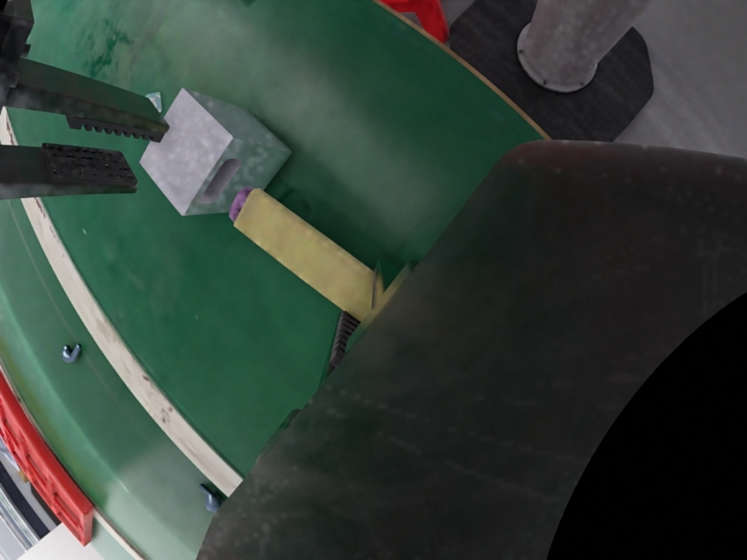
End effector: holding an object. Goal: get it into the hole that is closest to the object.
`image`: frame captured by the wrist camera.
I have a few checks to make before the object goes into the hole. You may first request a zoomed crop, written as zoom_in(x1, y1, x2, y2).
zoom_in(150, 80, 380, 310)
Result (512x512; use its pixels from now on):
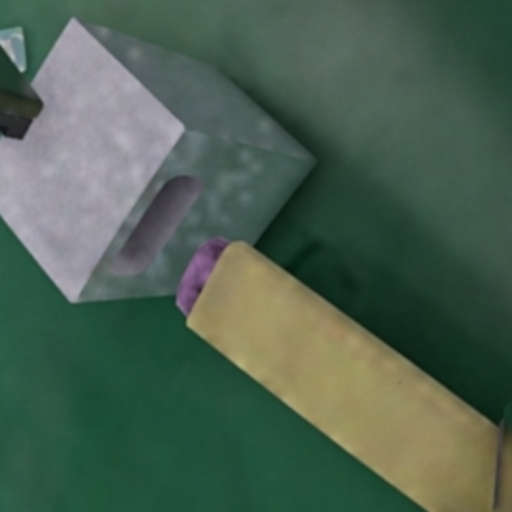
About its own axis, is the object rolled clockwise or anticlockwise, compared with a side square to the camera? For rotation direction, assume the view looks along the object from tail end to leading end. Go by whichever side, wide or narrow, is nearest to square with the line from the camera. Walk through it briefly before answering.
Across its leading end, its midline runs from (176, 300) to (212, 232)
Square to the camera, that would run from (169, 299) to (218, 235)
So it's rolled about 21° anticlockwise
Answer: anticlockwise
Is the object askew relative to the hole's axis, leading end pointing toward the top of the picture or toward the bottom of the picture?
down
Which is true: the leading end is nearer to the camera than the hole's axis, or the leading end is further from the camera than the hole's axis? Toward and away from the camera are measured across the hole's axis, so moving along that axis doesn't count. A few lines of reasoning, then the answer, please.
Leading end at (193, 267), hole at (157, 226)
Gap along the axis ≈ 11.5 mm
Pushed straight in, it lands at (159, 230)
Its miss has a component of 4.4 px further from the camera
Scale that way ≈ 2.43 px/mm
Offset = 4.4 / 2.43 = 1.8 mm
Answer: further
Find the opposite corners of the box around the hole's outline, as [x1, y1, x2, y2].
[111, 175, 203, 275]
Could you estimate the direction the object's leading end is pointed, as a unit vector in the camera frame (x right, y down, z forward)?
[-0.80, -0.59, 0.02]
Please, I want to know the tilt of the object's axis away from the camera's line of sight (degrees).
64
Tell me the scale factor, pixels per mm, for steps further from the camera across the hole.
2.5
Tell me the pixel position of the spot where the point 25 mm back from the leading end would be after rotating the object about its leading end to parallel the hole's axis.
(277, 354)
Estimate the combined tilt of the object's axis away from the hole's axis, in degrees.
8
